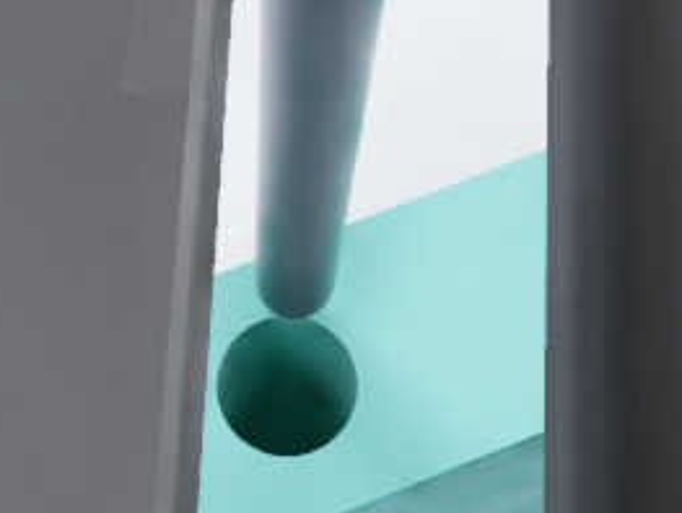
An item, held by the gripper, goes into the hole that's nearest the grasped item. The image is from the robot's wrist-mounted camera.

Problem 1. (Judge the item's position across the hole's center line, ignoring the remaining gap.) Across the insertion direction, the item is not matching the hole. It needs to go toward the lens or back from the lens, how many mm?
Toward the lens, 4.4 mm.
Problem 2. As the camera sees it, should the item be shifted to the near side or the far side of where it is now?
the near side
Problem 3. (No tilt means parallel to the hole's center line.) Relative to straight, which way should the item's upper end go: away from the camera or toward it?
Its upper end should go toward the camera.
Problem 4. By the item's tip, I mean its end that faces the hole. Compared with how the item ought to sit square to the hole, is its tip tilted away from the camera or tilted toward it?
Toward it
